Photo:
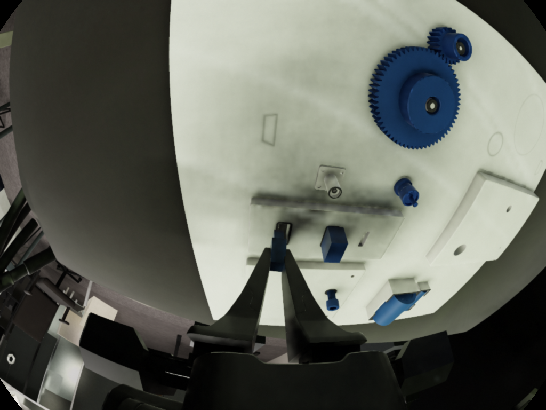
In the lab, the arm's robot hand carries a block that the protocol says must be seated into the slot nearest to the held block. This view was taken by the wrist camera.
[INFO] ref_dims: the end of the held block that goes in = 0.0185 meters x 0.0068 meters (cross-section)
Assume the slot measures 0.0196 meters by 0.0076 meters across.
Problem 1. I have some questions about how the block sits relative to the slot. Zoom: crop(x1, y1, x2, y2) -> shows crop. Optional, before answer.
crop(210, 190, 310, 290)
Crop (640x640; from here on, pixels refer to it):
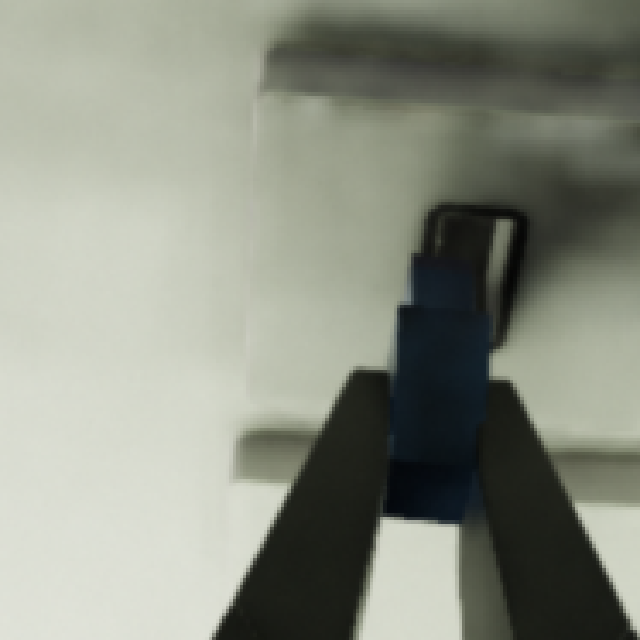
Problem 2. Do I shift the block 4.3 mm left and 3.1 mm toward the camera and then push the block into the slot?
Not yet. That move goes the wrong way. Roll the block 3° counterclockwise, as seen from its rear end. Shift the block 4.3 mm right and 3.1 mm toward the camera. Then guide it straight in.
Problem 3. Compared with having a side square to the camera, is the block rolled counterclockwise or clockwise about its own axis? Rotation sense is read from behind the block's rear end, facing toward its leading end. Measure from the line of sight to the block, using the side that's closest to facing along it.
Clockwise
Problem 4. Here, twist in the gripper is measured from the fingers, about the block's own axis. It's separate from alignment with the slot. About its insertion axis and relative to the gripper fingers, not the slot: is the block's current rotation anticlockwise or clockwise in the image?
clockwise
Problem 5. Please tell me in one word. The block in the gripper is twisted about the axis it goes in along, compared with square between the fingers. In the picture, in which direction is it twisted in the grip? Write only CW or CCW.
CW
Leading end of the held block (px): (429, 314)
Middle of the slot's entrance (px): (467, 282)
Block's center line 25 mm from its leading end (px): (429, 488)
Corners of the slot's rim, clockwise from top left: (443, 216), (513, 221), (489, 342), (425, 338)
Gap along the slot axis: 2.1 mm
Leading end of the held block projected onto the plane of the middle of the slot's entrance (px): (429, 301)
